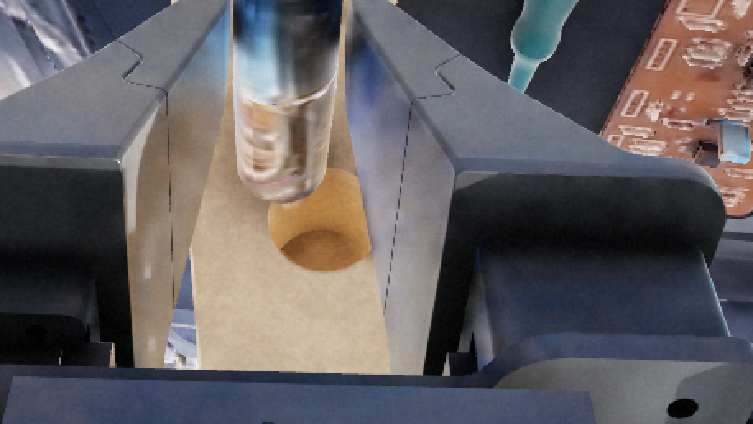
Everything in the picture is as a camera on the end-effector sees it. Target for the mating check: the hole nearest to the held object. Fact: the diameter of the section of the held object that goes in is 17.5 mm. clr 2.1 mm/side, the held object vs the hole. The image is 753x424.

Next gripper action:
Move the held object 8.3 mm right and 10.2 mm towards the camera. Then push it straight in.
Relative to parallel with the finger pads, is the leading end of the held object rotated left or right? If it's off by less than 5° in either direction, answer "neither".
neither
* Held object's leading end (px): (281, 166)
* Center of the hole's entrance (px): (324, 218)
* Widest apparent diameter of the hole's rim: 114 px
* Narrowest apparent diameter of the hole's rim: 104 px
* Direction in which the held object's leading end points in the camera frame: [-0.06, 0.47, 0.88]
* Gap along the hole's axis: 1.6 mm
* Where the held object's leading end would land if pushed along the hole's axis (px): (281, 169)
